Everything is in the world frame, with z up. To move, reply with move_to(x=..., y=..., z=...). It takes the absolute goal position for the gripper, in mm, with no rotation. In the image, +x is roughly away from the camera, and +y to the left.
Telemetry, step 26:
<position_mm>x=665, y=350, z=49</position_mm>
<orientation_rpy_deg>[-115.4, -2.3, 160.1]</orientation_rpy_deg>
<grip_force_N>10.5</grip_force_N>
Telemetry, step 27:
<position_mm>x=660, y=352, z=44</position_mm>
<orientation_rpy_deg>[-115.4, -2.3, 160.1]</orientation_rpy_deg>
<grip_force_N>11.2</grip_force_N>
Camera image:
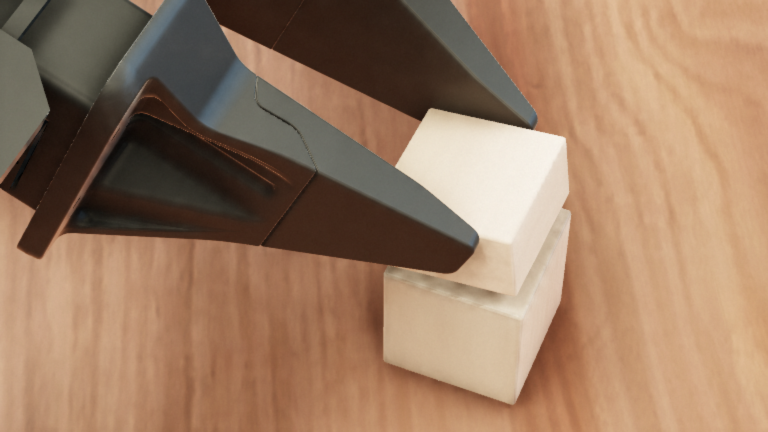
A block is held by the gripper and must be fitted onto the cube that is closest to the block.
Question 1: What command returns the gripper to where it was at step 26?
move_to(x=665, y=350, z=49)
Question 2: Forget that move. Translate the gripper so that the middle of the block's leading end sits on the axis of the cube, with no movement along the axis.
move_to(x=660, y=351, z=44)
